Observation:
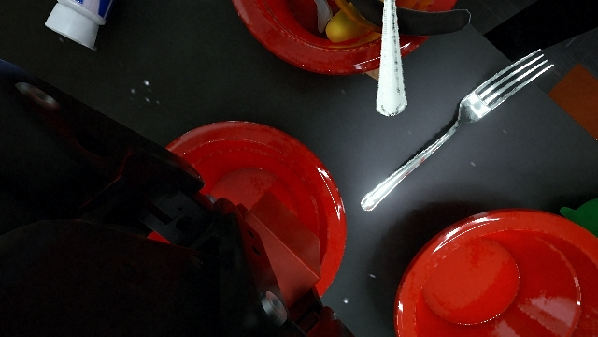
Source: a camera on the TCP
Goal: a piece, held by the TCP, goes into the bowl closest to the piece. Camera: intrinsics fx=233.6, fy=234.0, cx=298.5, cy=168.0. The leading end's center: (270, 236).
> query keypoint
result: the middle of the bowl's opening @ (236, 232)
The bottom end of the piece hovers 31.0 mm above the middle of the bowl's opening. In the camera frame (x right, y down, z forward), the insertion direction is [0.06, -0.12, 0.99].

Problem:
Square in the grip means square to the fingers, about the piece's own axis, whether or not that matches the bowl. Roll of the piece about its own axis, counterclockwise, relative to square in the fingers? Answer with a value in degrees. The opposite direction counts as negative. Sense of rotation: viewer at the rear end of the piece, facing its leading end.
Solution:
3.0
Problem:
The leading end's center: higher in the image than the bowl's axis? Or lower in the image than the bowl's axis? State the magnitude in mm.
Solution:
Higher, 10.2 mm
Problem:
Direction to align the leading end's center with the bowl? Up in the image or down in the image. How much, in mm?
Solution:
Down, 10.2 mm
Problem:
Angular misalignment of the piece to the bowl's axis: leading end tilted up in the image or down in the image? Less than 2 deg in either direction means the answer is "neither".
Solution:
neither
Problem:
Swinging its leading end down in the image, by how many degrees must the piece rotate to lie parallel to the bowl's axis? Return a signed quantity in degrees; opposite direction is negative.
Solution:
0.0
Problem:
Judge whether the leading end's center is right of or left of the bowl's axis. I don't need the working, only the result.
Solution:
Right
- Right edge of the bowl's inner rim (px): (328, 234)
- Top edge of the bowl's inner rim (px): (232, 139)
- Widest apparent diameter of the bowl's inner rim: 183 px
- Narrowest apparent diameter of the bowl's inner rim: 172 px
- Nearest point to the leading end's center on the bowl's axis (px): (221, 250)
